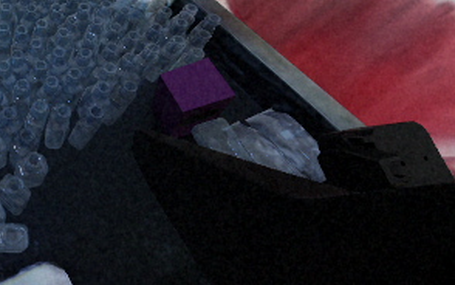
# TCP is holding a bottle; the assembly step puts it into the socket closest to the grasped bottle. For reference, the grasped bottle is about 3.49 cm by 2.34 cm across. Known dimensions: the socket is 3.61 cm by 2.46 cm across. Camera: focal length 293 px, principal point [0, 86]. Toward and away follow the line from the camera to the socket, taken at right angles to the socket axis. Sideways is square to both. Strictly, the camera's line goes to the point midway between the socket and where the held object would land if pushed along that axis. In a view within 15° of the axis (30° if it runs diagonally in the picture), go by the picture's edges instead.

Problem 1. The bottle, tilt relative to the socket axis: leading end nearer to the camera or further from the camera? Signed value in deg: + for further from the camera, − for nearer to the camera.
1

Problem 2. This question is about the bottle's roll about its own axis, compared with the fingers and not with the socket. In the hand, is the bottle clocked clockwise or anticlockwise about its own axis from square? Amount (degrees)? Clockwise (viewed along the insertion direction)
Anticlockwise, 25°

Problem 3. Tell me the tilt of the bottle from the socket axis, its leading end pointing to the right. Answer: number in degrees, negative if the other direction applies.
0

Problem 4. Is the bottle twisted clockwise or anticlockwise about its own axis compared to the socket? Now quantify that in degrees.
Anticlockwise, 1°

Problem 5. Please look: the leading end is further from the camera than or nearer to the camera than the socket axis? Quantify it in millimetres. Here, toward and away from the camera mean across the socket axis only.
Hard to tell from this view: probably between 10.0 mm nearer and 19.0 mm further. A closer look or another angle would help.

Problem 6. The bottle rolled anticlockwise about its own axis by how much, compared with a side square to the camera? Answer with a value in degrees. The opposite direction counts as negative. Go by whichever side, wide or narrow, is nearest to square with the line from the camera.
-20
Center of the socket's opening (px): [199, 117]
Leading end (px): [206, 124]
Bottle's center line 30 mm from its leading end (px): [222, 148]
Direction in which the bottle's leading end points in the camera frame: [-0.20, -0.83, 0.53]
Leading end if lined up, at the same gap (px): [204, 125]
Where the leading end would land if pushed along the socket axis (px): [201, 116]
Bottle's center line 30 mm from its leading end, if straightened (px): [222, 148]
